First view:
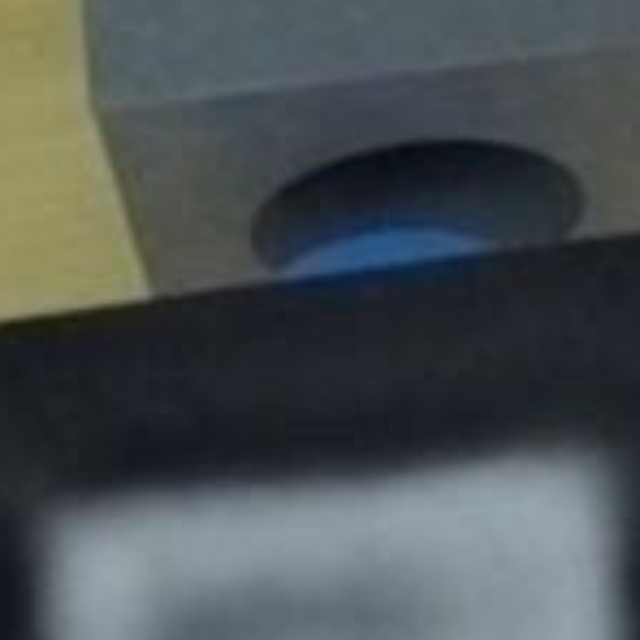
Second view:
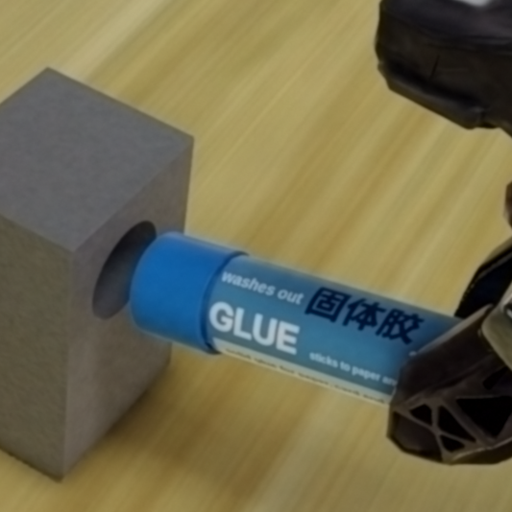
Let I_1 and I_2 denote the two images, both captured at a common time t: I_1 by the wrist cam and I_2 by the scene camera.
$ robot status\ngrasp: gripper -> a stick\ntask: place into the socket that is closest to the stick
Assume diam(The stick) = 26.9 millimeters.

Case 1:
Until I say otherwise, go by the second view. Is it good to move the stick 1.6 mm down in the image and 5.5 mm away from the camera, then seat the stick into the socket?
Not yet. Swing the stick's back end 8 deg down in the image and 12 deg away from the camera, pivoting on its leading end. Then make that move, and guide it straight in.
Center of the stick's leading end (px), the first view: (400, 335)
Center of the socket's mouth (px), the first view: (418, 222)
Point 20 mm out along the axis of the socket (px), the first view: (441, 446)
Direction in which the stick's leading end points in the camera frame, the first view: [-0.05, -0.90, 0.44]
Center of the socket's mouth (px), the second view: (124, 270)
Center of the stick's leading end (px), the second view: (160, 282)
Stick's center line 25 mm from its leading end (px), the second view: (244, 308)
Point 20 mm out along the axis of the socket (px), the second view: (190, 304)
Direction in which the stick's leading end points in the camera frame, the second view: [-0.85, -0.24, 0.46]
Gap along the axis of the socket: 12.1 mm
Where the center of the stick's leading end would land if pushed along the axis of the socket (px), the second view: (120, 261)
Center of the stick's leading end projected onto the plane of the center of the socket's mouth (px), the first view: (386, 197)

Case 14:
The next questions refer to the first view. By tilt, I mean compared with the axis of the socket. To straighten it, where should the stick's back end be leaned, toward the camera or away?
It should be leaned away from the camera.

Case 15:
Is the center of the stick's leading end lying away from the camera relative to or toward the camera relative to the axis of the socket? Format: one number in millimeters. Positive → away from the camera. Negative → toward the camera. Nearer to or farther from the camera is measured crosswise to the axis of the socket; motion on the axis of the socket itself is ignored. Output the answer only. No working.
-5.2

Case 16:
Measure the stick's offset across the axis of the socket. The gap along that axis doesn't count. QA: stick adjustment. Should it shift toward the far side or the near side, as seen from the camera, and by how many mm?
Far side, 5.2 mm
